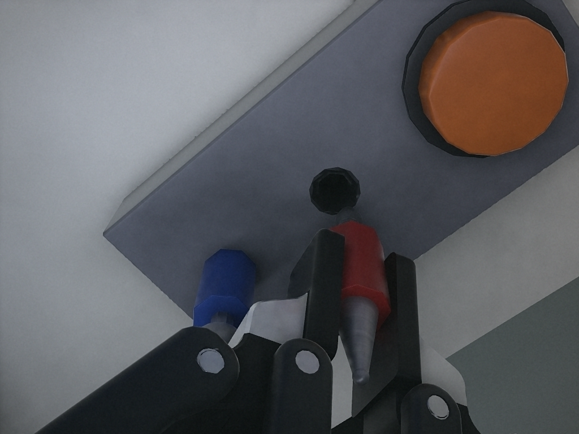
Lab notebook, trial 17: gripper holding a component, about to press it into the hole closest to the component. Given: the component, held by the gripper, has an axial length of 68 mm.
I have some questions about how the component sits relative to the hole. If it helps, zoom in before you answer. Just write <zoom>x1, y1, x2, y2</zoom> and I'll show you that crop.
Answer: <zoom>260, 130, 420, 290</zoom>
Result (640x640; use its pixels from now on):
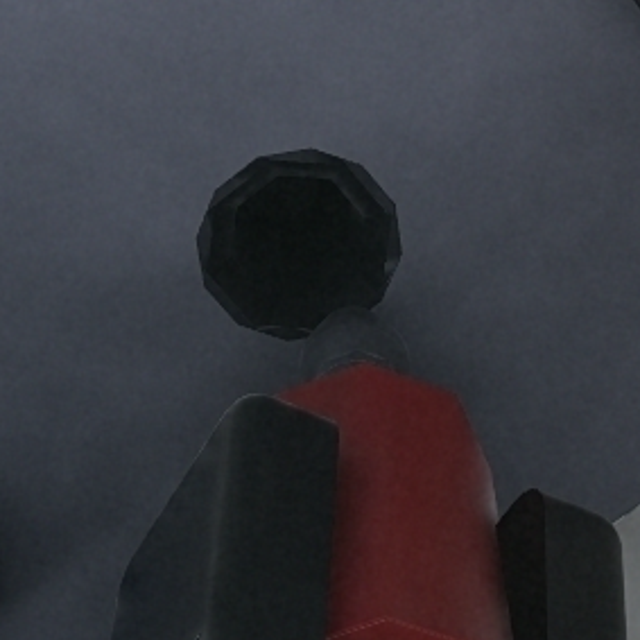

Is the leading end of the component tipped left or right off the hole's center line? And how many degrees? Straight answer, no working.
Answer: 5° right

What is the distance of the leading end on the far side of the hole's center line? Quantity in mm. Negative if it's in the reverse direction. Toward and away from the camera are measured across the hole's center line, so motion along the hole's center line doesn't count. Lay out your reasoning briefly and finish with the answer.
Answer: Leading end at (352, 333), hole at (299, 245)
Gap along the axis ≈ 3.1 mm
Pushed straight in, it lands at (348, 317)
Its miss has a component of 80.8 px to the far side
Scale that way ≈ 12.29 px/mm
Offset = 80.8 / 12.29 = 6.6 mm
Answer: 6.6

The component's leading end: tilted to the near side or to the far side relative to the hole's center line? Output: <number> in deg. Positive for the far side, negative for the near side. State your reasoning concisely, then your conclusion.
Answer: Leading end at (352, 333)
30 mm back along its center line: (370, 573)
If it were straight, that would be at (399, 520)
The difference has a component of 47.0 px to the far side
At about 13.81 px/mm, that's 47.0 / 13.81 = 3.4 mm
Its back end leans asin(3.4 / 30) = 7° that way, so its leading end points to the near side
Answer: -7
